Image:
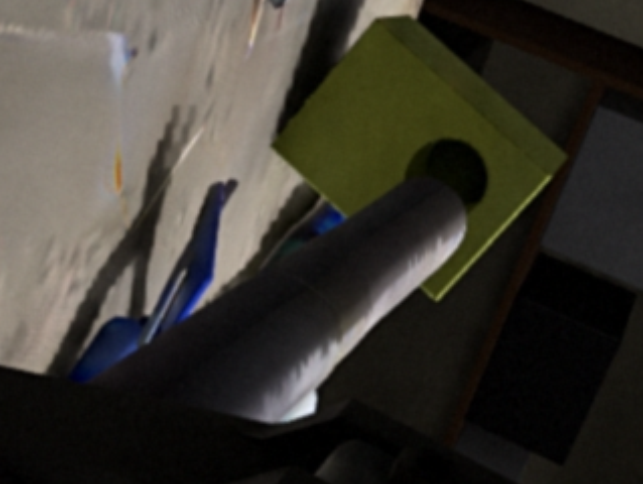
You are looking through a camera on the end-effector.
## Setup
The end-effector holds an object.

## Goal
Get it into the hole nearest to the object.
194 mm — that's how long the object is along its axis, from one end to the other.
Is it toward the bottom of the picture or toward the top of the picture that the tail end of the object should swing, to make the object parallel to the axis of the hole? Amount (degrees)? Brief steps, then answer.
Leading end at [421, 220]
50 mm back along its center line: [353, 277]
If it were straight, that would be at [355, 273]
The difference has a component of 3.9 px toward the bottom of the picture
At about 6.05 px/mm, that's 3.9 / 6.05 = 0.6 mm
Its tail end leans asin(0.6 / 50) = 1° that way, so its leading end points toward the top of the picture
Answer: 1 degree up
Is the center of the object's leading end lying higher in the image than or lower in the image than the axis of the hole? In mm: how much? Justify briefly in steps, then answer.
Leading end at [421, 220], hole at [445, 179]
Gap along the axis ≈ 47.3 mm
Pushed straight in, it lands at [465, 185]
Its miss has a component of 4.9 px toward the bottom of the picture
Scale that way ≈ 4.23 px/mm
Offset = 4.9 / 4.23 = 1.2 mm
Answer: 1.2 mm lower
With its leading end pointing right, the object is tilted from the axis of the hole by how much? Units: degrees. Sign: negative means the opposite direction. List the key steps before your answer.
Leading end at [421, 220]
50 mm back along its center line: [353, 277]
If it were straight, that would be at [355, 273]
The difference has a component of 2.6 px left
At about 5.98 px/mm, that's 2.6 / 5.98 = 0.4 mm
Its tail end leans asin(0.4 / 50) = 0° that way
Answer: 0
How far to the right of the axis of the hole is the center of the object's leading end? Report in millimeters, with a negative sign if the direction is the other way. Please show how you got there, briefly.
Leading end at [421, 220], hole at [445, 179]
Gap along the axis ≈ 47.3 mm
Pushed straight in, it lands at [465, 185]
Its miss has a component of 20.2 px right
Scale that way ≈ 4.21 px/mm
Offset = 20.2 / 4.21 = 4.8 mm
Answer: 4.8
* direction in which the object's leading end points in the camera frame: [0.28, -0.17, 0.95]
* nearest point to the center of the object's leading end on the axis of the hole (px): [398, 213]
